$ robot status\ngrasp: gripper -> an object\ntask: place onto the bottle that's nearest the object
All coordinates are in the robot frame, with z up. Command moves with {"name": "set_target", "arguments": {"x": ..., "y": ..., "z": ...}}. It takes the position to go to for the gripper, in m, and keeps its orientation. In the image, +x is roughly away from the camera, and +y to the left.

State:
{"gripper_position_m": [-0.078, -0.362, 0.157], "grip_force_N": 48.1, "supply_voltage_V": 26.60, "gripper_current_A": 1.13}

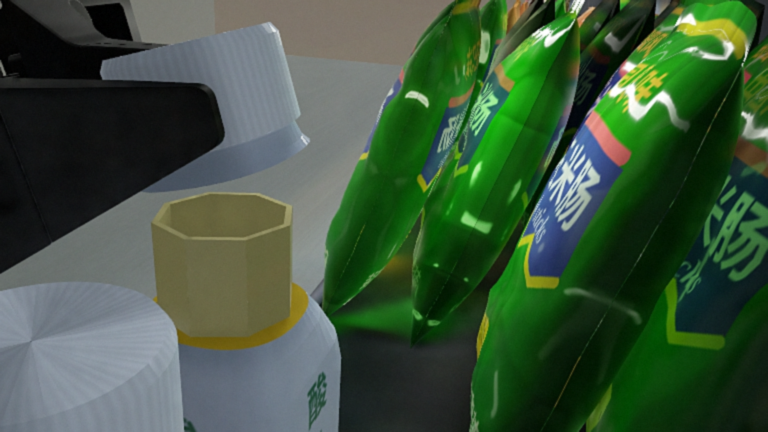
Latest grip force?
48.1 N

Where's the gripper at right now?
[-0.078, -0.362, 0.157]

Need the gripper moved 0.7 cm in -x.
{"name": "set_target", "arguments": {"x": -0.085, "y": -0.362, "z": 0.157}}
